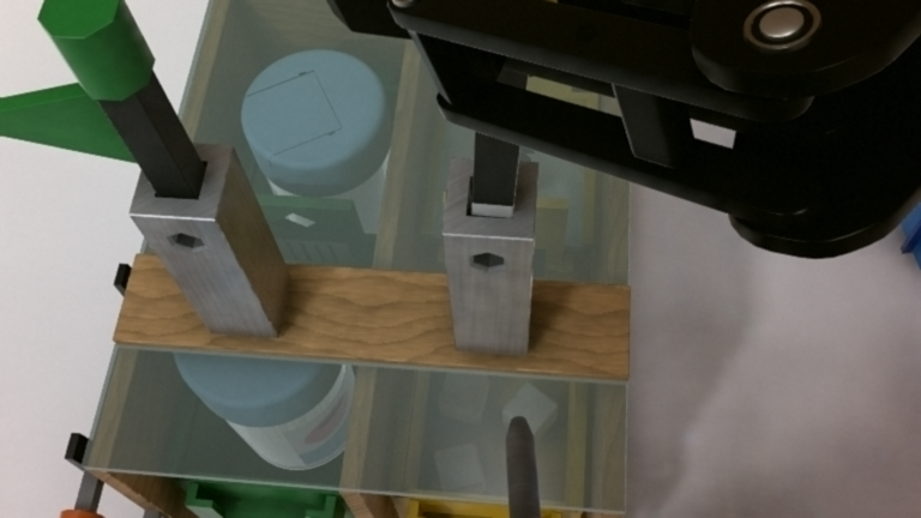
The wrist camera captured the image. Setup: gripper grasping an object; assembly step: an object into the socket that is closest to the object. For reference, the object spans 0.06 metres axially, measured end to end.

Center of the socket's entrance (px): (488, 262)
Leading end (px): (518, 419)
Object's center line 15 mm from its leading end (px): (522, 483)
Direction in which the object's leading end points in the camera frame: [-0.01, -0.70, 0.71]
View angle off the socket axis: 63 degrees
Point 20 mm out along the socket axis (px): (480, 344)
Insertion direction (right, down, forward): [0.09, -0.89, 0.45]
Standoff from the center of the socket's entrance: 37 mm
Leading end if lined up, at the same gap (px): (474, 420)
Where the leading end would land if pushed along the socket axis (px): (529, 259)

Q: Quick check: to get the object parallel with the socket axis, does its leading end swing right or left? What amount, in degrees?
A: 6 degrees right

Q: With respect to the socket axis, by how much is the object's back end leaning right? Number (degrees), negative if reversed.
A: +6

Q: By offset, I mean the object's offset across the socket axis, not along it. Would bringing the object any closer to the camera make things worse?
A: Yes

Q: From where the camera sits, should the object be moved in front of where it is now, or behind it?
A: behind

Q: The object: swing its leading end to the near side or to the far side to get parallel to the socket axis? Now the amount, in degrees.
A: 18 degrees to the near side

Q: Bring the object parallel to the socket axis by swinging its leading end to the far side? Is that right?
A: No
